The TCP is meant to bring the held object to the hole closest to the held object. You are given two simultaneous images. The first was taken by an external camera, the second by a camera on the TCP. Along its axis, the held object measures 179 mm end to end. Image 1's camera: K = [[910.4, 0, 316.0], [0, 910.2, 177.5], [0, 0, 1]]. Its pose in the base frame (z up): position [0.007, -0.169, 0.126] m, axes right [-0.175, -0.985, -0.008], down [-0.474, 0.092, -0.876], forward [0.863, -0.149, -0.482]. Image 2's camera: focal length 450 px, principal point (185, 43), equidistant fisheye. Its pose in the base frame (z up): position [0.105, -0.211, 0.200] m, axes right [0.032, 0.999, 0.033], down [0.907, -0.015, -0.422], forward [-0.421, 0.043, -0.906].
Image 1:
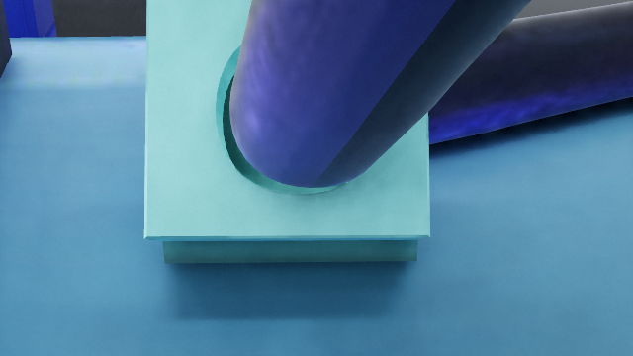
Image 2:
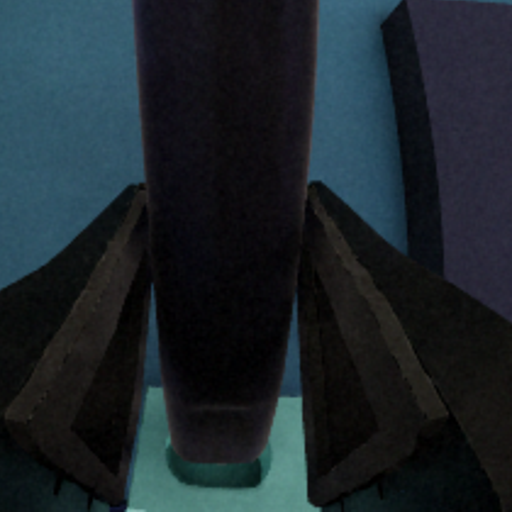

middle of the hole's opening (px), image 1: (300, 108)
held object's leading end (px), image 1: (309, 110)
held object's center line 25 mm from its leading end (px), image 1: (330, 73)
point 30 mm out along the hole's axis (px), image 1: (297, 81)
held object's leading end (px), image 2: (219, 430)
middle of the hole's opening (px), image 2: (219, 451)
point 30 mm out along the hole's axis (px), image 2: (236, 407)
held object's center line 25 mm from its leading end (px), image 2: (221, 396)
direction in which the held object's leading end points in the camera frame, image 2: [0.03, 0.97, 0.25]
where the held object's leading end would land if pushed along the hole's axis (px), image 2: (213, 445)
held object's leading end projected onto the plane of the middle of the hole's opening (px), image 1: (309, 119)

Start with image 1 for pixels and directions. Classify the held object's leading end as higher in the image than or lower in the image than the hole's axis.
lower

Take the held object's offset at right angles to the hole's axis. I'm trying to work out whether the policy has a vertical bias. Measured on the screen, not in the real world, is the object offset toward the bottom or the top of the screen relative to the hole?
Bottom

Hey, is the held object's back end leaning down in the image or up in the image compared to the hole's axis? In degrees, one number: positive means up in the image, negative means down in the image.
6

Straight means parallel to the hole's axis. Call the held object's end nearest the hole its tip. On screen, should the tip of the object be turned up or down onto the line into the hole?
up

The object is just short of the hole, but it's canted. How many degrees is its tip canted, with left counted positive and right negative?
+9°

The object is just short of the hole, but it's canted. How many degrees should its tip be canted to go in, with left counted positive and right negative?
-9°
